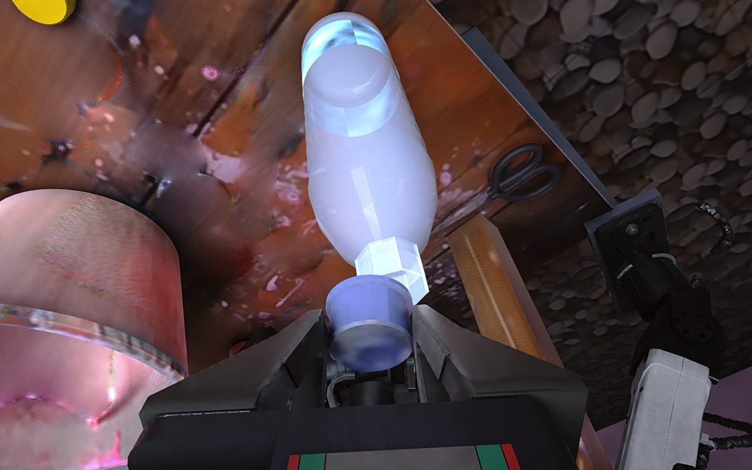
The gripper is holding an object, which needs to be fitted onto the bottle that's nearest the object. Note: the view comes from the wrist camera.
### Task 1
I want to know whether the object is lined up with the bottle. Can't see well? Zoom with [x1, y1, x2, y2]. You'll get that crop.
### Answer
[270, 210, 460, 400]
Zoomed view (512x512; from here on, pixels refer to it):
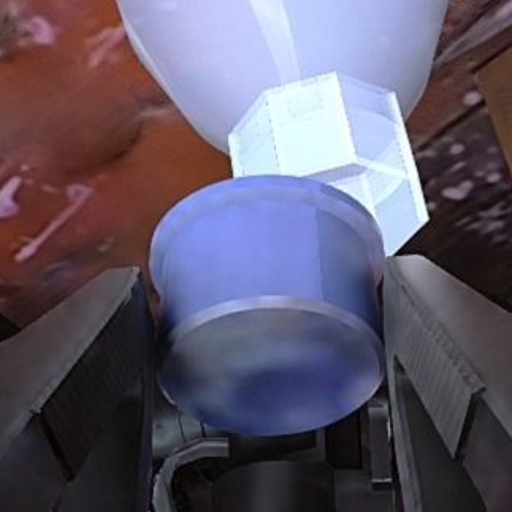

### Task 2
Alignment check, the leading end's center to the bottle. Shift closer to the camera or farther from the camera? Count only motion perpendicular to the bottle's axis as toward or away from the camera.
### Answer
closer

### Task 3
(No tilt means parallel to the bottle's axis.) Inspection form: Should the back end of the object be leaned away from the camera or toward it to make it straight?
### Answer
The back end should be leaned 5° away from the camera.

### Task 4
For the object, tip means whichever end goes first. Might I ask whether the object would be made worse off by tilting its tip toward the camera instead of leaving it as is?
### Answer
No
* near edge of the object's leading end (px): (251, 175)
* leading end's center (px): (267, 255)
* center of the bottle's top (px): (335, 220)
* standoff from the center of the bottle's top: 2.8 mm
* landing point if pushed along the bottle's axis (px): (264, 239)
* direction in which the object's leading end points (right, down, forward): [-0.03, -0.65, 0.76]

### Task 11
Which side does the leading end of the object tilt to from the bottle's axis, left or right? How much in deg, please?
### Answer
5 deg right
